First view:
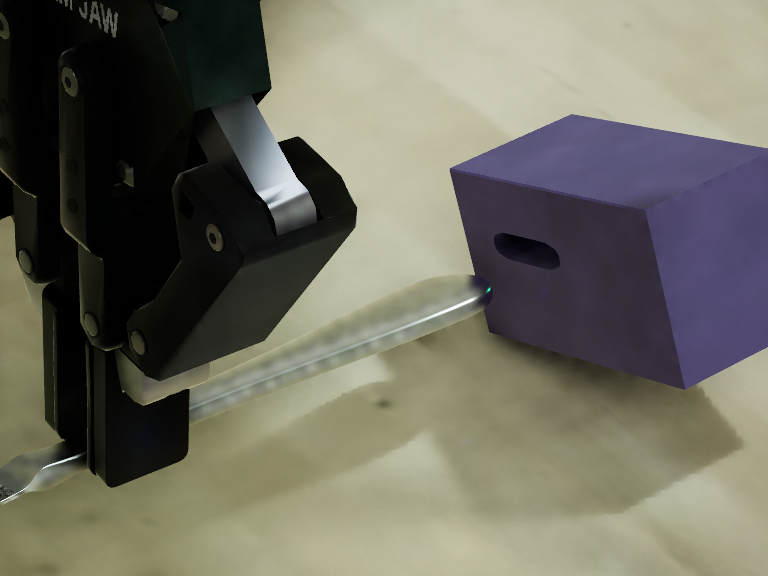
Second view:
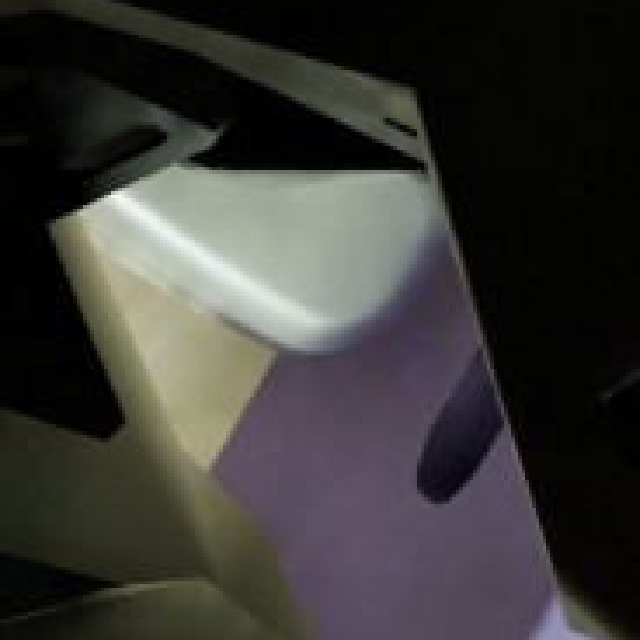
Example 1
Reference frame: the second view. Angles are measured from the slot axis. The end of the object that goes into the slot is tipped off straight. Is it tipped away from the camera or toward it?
away

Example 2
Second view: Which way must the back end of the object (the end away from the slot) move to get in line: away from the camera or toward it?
Away from the camera

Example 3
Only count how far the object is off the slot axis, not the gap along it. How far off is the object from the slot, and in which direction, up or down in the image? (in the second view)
6.1 mm up

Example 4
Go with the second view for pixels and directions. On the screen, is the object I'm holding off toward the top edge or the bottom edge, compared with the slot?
top

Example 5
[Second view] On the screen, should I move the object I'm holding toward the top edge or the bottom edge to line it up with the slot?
bottom

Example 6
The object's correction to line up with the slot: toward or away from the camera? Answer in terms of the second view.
Toward
